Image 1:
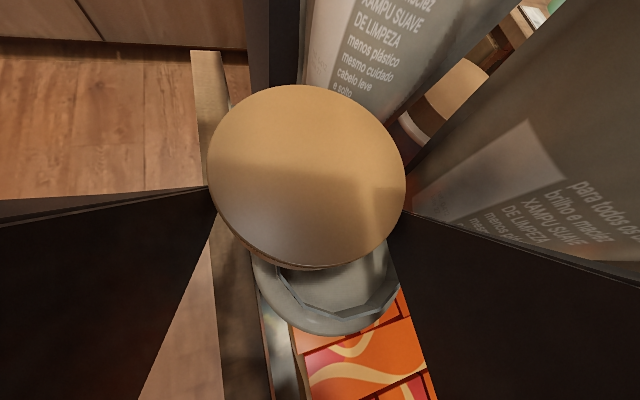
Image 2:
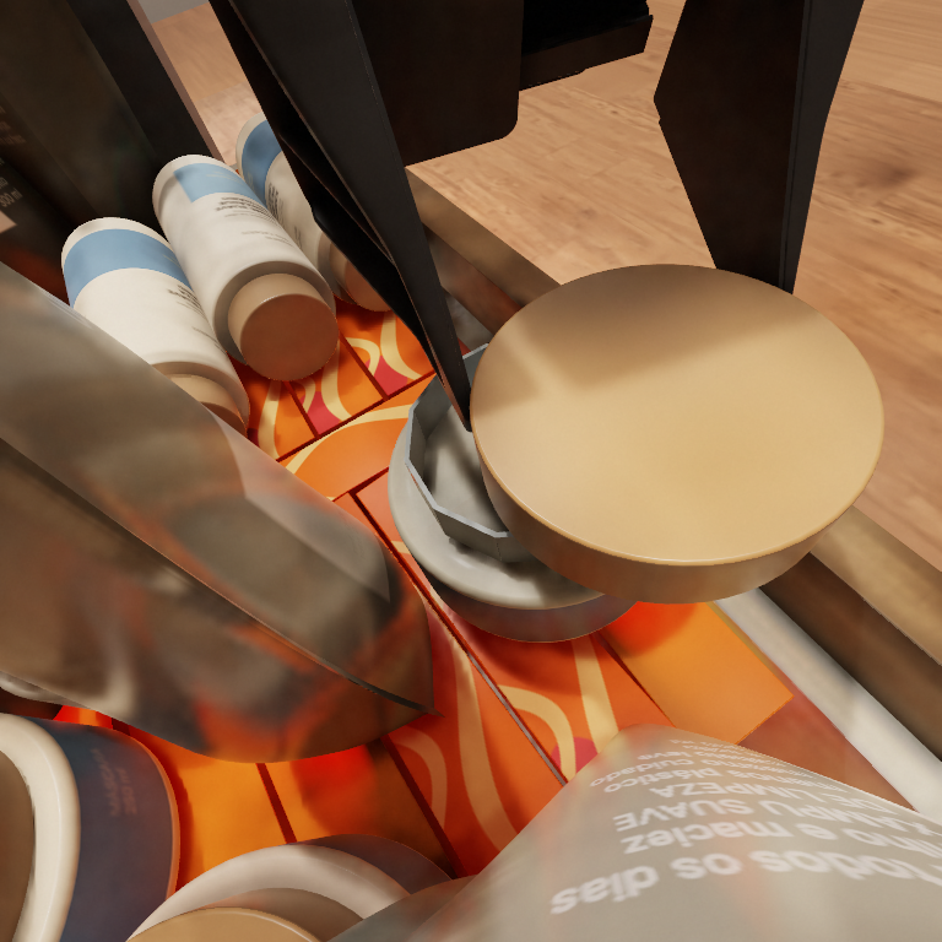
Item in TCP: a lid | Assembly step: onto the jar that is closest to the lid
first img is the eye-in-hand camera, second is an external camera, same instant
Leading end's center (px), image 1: (307, 183)
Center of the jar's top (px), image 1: (344, 241)
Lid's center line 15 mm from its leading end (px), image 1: (314, 168)
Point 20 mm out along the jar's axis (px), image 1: (360, 234)
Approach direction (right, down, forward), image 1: [-0.22, 0.32, 0.92]
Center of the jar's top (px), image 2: (525, 423)
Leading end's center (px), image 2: (645, 440)
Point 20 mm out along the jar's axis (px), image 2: (520, 371)
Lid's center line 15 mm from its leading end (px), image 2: (655, 398)
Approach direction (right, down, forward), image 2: [0.16, 0.54, 0.83]
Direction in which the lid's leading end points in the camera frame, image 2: [0.16, 0.53, 0.83]
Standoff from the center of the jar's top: 10.7 mm
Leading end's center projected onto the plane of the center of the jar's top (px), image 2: (640, 466)
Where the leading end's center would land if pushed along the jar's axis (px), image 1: (304, 191)
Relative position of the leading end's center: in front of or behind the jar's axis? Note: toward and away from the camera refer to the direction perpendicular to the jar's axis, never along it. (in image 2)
In front
